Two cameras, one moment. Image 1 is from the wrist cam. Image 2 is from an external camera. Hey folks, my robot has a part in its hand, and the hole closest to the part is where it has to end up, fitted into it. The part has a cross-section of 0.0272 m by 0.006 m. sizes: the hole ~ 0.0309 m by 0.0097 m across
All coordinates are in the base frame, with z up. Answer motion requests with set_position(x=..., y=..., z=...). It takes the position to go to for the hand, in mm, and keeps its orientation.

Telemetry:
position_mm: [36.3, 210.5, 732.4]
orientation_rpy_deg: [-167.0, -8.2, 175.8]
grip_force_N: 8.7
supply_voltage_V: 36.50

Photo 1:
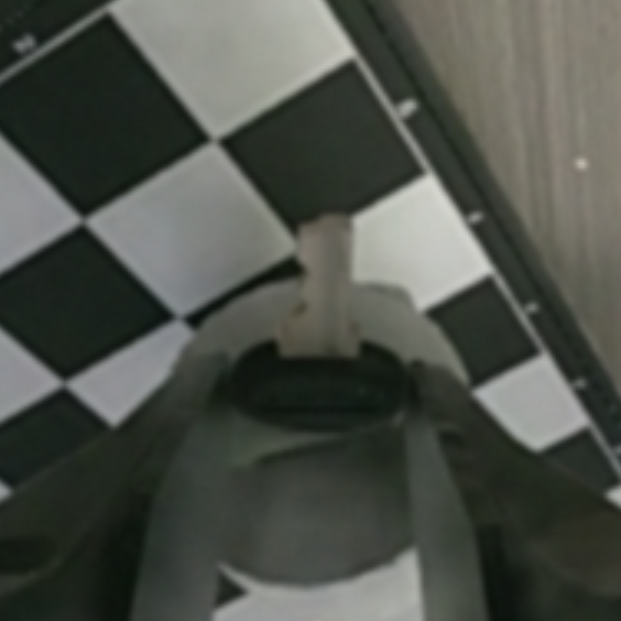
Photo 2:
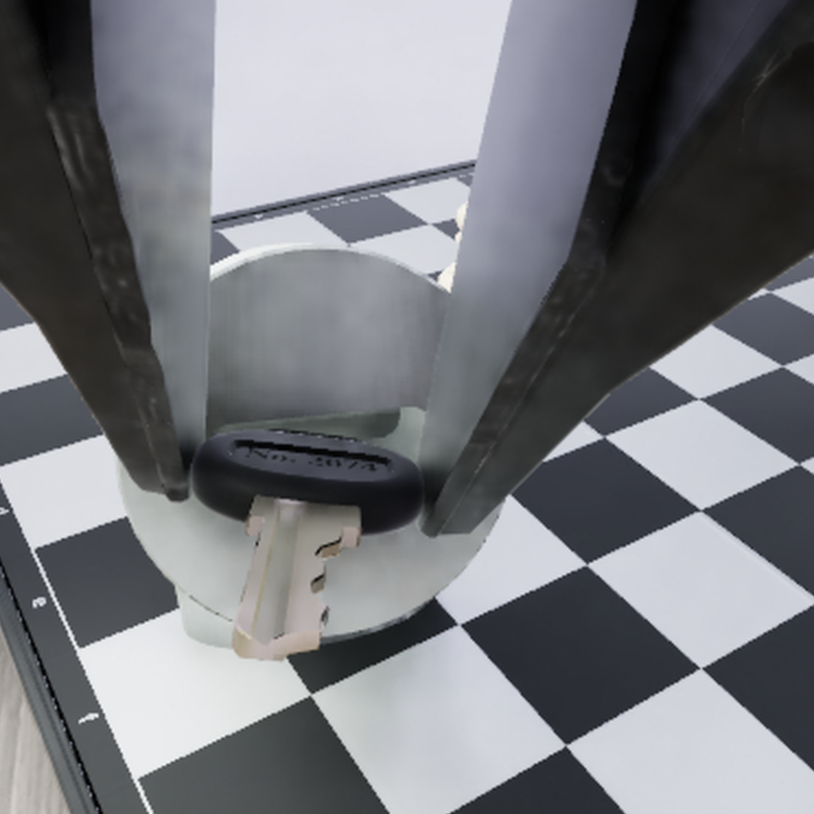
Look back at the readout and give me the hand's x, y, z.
[36.3, 210.5, 732.4]
